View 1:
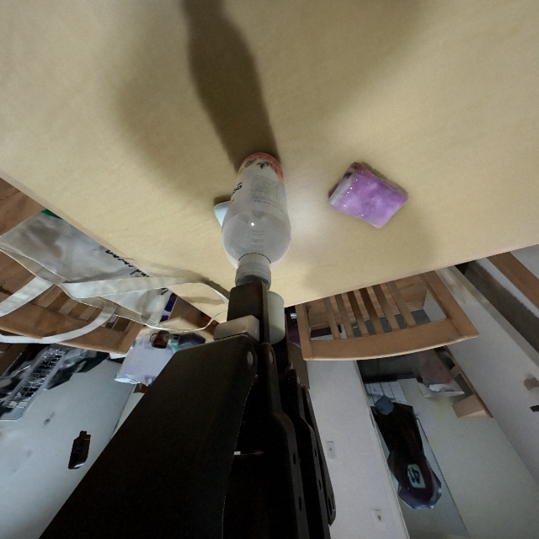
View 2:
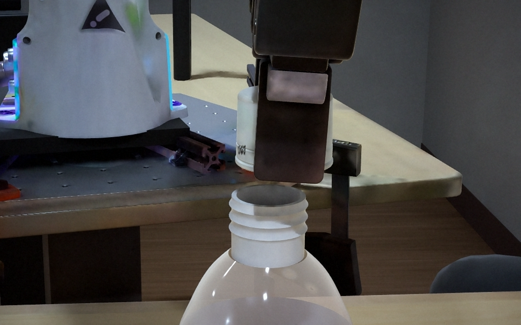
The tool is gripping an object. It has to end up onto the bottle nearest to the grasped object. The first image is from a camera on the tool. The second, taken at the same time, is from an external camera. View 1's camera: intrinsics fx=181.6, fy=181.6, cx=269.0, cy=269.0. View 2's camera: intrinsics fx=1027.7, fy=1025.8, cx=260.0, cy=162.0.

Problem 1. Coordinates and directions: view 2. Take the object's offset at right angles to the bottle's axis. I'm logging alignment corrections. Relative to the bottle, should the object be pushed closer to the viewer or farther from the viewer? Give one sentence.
It should be pushed farther from the viewer.
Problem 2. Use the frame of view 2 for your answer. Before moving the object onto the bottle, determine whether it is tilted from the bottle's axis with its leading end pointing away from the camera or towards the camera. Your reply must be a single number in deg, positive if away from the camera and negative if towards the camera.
0
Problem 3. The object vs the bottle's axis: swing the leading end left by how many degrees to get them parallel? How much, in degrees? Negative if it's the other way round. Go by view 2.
0
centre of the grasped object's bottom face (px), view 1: (260, 303)
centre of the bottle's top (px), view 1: (252, 286)
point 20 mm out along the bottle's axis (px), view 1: (250, 310)
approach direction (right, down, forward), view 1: [0.00, -0.74, 0.68]
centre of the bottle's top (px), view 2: (268, 195)
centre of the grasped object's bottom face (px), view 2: (284, 162)
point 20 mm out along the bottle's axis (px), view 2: (269, 137)
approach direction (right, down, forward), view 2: [-0.01, 0.96, 0.28]
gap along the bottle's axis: 13 mm
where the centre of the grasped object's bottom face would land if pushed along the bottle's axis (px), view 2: (283, 199)
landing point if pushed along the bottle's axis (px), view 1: (261, 287)
